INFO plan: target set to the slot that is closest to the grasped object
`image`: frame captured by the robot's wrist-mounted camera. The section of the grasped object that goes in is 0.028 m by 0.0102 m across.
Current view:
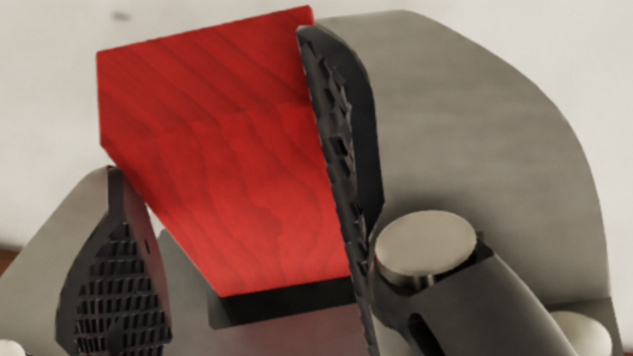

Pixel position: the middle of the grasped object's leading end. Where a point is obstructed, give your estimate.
[290, 273]

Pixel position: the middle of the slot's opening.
[292, 279]

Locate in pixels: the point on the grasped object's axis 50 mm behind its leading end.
[234, 144]

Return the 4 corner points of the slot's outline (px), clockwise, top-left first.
[204, 262], [374, 227], [388, 296], [209, 331]

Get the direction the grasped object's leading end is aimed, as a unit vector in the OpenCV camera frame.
[0.24, 0.37, 0.90]

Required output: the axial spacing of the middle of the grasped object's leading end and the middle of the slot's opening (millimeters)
2.5 mm

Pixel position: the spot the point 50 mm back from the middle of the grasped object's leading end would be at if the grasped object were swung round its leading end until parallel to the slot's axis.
[225, 87]

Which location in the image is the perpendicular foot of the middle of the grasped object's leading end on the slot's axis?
[290, 272]

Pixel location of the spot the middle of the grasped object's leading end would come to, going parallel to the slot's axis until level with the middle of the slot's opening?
[293, 280]

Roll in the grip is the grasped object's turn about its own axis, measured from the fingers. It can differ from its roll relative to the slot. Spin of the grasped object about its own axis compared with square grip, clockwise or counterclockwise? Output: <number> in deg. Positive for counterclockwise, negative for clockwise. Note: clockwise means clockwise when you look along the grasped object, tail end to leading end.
-1

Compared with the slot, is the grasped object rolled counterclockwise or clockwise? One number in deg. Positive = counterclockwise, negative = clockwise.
-2

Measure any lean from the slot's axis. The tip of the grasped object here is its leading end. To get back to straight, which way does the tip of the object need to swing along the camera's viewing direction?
Toward the camera

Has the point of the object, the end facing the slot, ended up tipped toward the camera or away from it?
Away from it

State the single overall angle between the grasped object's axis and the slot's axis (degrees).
12°
